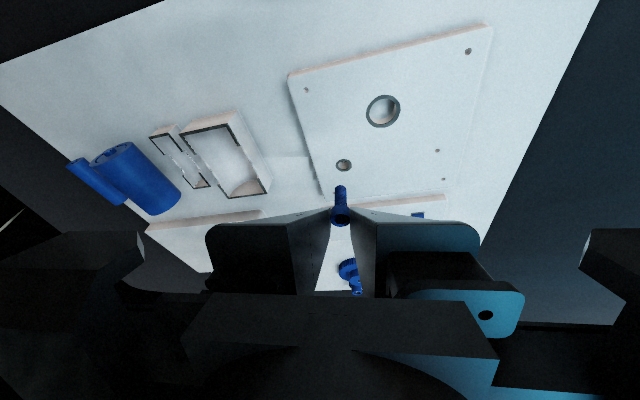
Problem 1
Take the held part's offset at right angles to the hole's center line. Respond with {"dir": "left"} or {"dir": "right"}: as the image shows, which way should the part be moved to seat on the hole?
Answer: {"dir": "right"}
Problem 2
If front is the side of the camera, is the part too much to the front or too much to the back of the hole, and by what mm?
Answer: Too much to the front, 1.9 mm.
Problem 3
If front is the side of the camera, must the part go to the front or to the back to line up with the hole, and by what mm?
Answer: To the back, 1.9 mm.
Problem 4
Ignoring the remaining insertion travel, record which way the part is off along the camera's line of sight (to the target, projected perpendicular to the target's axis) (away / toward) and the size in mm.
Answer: Toward, 1.9 mm
